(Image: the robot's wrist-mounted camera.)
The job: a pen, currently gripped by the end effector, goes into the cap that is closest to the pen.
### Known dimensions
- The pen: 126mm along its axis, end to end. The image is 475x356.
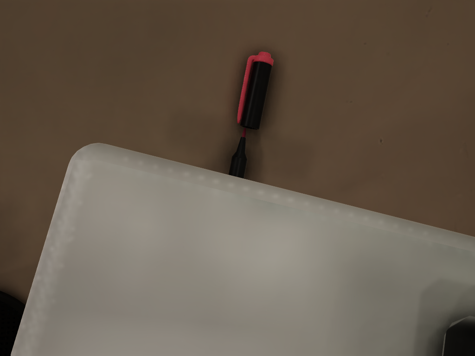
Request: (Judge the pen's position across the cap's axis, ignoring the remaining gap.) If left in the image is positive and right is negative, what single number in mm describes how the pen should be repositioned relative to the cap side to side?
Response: -2.2 mm
